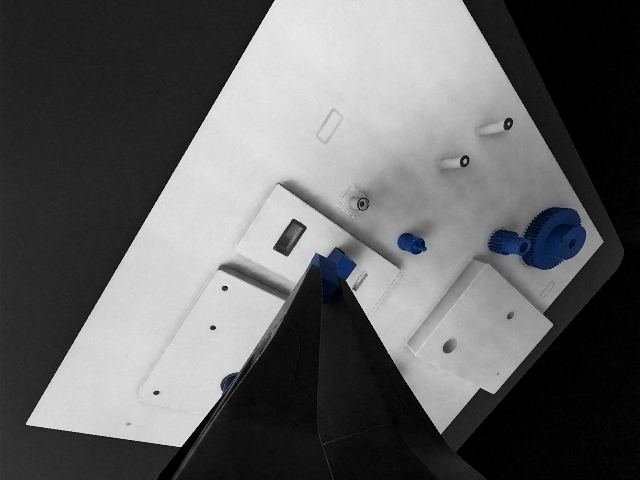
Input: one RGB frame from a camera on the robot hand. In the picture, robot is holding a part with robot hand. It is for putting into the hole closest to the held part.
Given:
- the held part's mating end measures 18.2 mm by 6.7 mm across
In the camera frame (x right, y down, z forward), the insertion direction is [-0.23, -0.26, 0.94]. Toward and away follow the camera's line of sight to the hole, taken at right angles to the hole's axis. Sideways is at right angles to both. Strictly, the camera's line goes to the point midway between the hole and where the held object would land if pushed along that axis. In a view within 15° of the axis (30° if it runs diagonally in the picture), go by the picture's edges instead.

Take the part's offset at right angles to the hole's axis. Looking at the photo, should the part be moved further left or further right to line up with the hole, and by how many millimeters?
Further left, 4.8 mm

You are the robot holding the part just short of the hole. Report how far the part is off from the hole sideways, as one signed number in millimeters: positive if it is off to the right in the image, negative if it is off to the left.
+4.8 mm

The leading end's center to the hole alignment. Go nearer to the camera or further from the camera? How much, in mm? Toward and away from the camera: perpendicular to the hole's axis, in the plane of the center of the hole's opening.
12.8 mm nearer

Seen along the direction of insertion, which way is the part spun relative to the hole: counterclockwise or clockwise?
It's spun counterclockwise.

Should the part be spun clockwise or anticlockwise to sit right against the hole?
clockwise

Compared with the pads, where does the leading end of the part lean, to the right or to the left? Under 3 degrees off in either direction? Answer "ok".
ok
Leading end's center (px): (313, 269)
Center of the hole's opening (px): (290, 237)
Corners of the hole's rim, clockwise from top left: (293, 222), (303, 228), (286, 252), (277, 247)
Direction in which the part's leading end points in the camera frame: [-0.21, -0.19, 0.96]
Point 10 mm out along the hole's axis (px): (291, 242)
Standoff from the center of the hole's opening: 30.5 mm
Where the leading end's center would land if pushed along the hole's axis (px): (304, 251)
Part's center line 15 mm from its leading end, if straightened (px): (319, 282)
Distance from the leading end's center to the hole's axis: 13.7 mm
